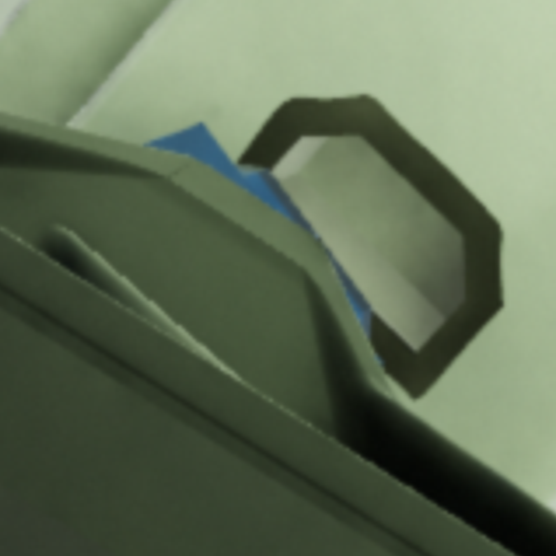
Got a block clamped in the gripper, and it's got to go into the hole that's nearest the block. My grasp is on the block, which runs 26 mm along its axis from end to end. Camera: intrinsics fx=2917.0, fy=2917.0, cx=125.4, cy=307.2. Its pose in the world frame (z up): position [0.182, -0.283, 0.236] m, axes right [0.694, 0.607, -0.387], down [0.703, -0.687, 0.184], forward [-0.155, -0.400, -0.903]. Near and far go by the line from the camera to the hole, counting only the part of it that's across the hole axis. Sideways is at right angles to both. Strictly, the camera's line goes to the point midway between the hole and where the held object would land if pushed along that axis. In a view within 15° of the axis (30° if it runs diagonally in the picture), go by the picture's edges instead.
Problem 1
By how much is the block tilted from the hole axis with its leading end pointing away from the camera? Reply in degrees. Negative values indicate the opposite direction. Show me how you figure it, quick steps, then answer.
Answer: Leading end at (280, 269)
10 mm back along its center line: (231, 292)
If it were straight, that would be at (232, 293)
The difference has a component of 0.4 px further from the camera
At about 12.92 px/mm, that's 0.4 / 12.92 = 0.0 mm
Its rear end leans asin(0.0 / 10) = 0° that way
=> 0

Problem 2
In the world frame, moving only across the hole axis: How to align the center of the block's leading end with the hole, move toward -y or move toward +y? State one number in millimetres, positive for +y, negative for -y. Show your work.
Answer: Move toward the bottom of the picture ≈ 0.5 mm, along [0.94, -0.33, 0.00]
Move further from the camera ≈ -1.8 mm, along [-0.33, -0.94, 0.00]
y: 0.5 × -0.33 + -1.8 × -0.94 = 1.5 mm
=> 1.5

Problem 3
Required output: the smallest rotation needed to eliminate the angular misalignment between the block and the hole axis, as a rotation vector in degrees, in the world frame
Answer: [0, 0, 0]

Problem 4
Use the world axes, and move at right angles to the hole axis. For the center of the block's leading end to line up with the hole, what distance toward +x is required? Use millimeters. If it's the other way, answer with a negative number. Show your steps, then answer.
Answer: Move toward the bottom of the picture ≈ 0.5 mm, along [0.94, -0.33, 0.00]
Move further from the camera ≈ -1.8 mm, along [-0.33, -0.94, 0.00]
x: 0.5 × 0.94 + -1.8 × -0.33 = 1.1 mm
=> 1.1

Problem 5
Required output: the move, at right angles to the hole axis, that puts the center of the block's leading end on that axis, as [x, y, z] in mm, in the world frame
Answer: [1.1, 1.6, 0.0]

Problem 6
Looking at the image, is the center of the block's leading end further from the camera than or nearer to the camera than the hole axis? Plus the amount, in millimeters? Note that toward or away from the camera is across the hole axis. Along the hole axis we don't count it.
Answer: 1.8 mm further

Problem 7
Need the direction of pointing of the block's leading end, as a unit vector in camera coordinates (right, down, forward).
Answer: [0.39, -0.18, 0.90]

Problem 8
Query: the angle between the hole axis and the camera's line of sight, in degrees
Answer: 20

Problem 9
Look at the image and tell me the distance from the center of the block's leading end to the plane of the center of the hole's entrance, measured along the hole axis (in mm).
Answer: 15.9

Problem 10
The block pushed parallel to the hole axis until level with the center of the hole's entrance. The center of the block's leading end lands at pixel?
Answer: (348, 234)
